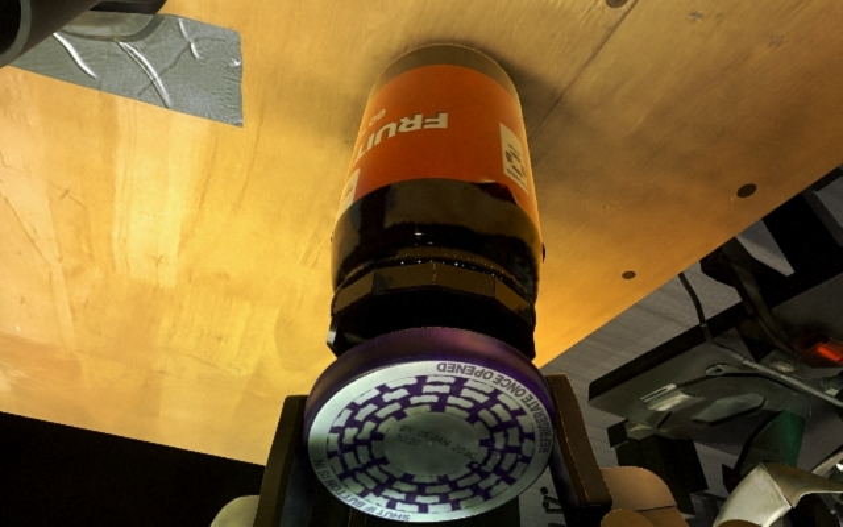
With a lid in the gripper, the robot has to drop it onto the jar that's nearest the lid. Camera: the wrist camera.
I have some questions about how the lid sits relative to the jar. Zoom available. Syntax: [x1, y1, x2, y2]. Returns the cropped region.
[210, 167, 570, 527]
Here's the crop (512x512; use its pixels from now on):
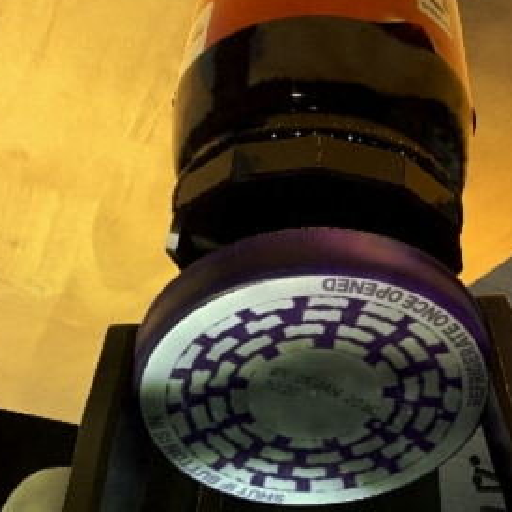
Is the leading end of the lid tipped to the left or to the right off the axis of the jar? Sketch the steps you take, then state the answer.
Leading end at (312, 363)
10 mm back along its center line: (315, 409)
If it were straight, that would be at (309, 417)
The difference has a component of 5.0 px to the right
At about 5.55 px/mm, that's 5.0 / 5.55 = 0.9 mm
Its back end leans asin(0.9 / 10) = 5° that way, so its leading end points to the left
So: Left
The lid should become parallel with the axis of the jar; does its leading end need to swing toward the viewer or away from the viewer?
Toward
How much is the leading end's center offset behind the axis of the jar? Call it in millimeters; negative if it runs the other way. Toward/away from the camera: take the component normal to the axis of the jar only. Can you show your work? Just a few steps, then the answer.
Leading end at (312, 363), jar at (313, 260)
Gap along the axis ≈ 18.6 mm
Pushed straight on, it lands at (316, 277)
Its miss has a component of 16.2 px away from the viewer
Scale that way ≈ 2.47 px/mm
Offset = 16.2 / 2.47 = 6.6 mm
So: 6.6
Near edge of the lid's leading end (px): (314, 225)
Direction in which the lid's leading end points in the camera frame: [-0.03, -0.51, 0.86]
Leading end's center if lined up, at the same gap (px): (308, 349)
